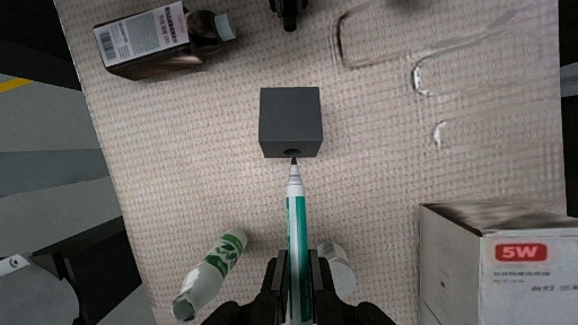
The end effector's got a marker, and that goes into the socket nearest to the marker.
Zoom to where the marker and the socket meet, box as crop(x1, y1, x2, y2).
crop(250, 110, 370, 230)
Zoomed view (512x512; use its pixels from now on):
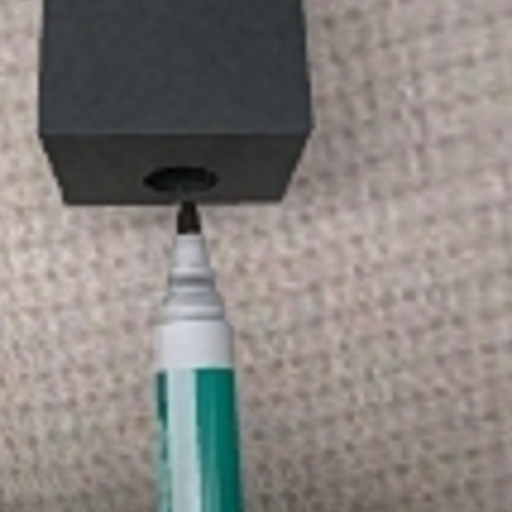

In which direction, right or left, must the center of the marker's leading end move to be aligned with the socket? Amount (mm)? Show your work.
Leading end at (187, 200), socket at (181, 180)
Gap along the axis ≈ 7.1 mm
Pushed straight in, it lands at (186, 169)
Its miss has a component of 5.4 px right
Scale that way ≈ 4.58 px/mm
Offset = 5.4 / 4.58 = 1.2 mm
Final answer: 1.2 mm left

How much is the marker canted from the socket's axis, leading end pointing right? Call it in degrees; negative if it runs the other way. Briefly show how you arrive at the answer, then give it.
Leading end at (187, 200)
50 mm back along its center line: (199, 447)
If it were straight, that would be at (194, 447)
The difference has a component of 4.7 px right
At about 5.25 px/mm, that's 4.7 / 5.25 = 0.9 mm
Its back end leans asin(0.9 / 50) = 1° that way, so its leading end points left
Final answer: -1

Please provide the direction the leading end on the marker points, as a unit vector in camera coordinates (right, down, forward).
[-0.04, -0.96, 0.29]

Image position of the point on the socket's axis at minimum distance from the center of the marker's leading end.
(182, 210)
